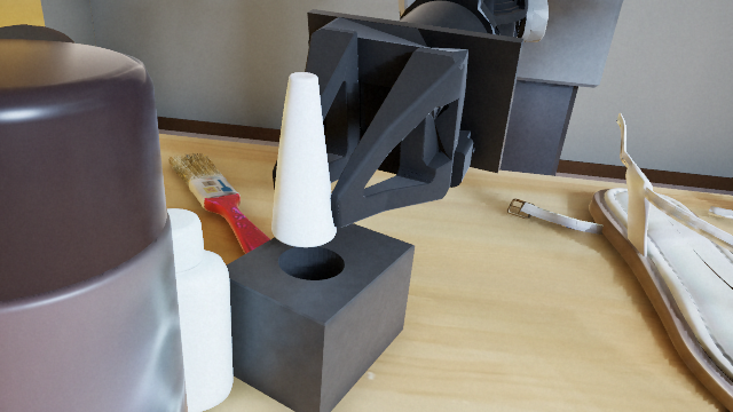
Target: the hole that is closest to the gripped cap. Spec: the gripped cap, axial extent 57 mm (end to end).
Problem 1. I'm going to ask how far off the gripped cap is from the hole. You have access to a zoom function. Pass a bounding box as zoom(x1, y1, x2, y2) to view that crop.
zoom(80, 20, 430, 370)
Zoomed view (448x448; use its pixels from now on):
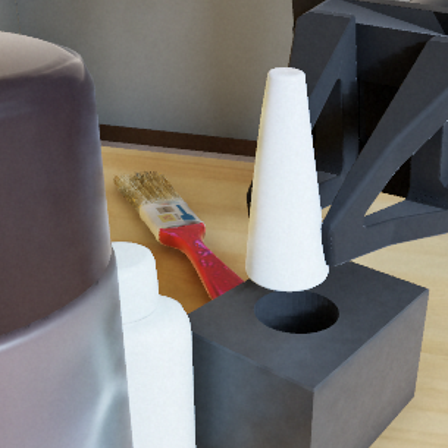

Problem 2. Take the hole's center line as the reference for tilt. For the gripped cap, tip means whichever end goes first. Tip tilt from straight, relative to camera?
4° away from the camera.
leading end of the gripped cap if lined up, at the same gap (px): (298, 280)
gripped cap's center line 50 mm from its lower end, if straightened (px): (293, 94)

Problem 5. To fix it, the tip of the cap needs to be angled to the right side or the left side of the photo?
It needs to be angled to the left side.

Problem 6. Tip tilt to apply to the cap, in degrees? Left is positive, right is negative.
+2°
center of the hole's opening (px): (296, 310)
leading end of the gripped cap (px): (287, 270)
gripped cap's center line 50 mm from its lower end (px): (286, 97)
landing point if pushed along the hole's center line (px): (286, 300)

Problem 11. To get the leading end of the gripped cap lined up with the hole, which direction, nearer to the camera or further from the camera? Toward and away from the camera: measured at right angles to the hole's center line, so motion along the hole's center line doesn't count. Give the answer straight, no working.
nearer

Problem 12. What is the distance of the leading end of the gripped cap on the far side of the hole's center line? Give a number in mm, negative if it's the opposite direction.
5
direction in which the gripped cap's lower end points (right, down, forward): [-0.06, 0.87, 0.49]
